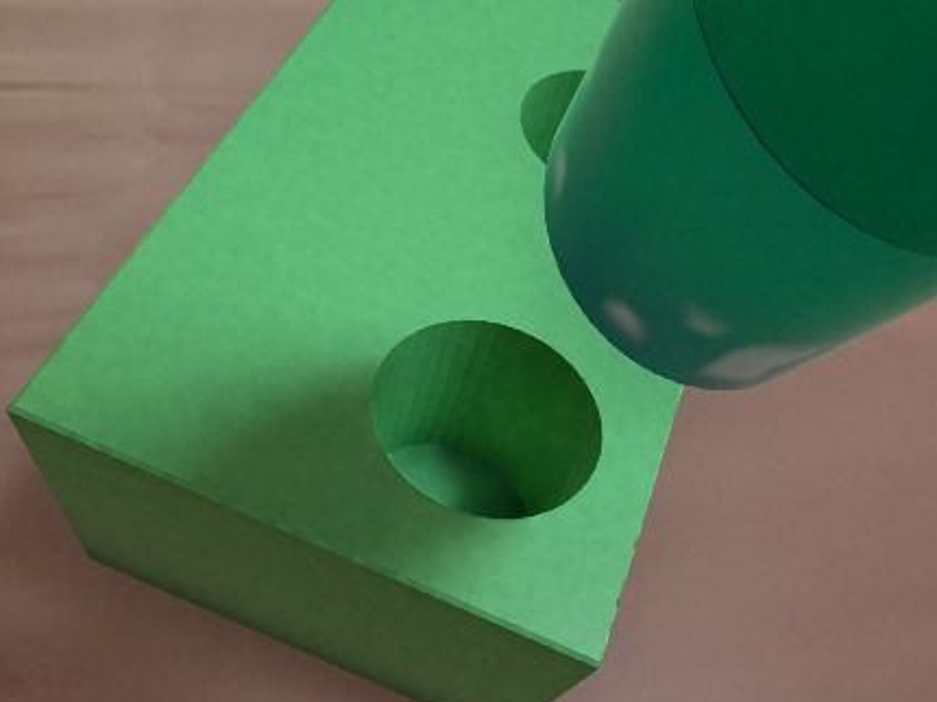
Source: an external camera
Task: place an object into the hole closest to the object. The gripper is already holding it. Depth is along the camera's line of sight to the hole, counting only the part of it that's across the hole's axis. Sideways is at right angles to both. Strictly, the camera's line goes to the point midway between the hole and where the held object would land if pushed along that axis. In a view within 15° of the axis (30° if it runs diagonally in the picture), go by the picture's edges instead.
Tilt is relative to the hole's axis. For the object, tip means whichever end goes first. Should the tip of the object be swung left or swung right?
It should be swung right.
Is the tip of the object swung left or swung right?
It's swung left.
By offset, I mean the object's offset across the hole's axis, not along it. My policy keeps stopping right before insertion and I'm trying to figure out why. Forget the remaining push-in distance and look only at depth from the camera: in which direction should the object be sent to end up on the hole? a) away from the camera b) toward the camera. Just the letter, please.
a
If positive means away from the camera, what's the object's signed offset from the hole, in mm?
-4 mm
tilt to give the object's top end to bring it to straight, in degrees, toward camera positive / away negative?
-14°
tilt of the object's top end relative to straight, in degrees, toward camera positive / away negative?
+14°
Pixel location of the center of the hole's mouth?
[488, 413]
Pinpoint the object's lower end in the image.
[699, 228]
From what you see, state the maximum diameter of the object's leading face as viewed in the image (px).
346 px
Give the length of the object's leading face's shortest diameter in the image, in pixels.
289 px
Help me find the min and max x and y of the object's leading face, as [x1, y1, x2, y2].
[539, 64, 845, 395]
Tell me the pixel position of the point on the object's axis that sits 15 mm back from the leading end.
[891, 35]
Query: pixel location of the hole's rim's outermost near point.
[438, 503]
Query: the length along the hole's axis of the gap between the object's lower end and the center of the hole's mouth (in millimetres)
30 mm
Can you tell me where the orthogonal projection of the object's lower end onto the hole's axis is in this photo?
[605, 145]
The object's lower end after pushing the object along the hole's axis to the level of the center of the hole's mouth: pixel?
[545, 472]
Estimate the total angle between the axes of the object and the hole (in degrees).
17 degrees
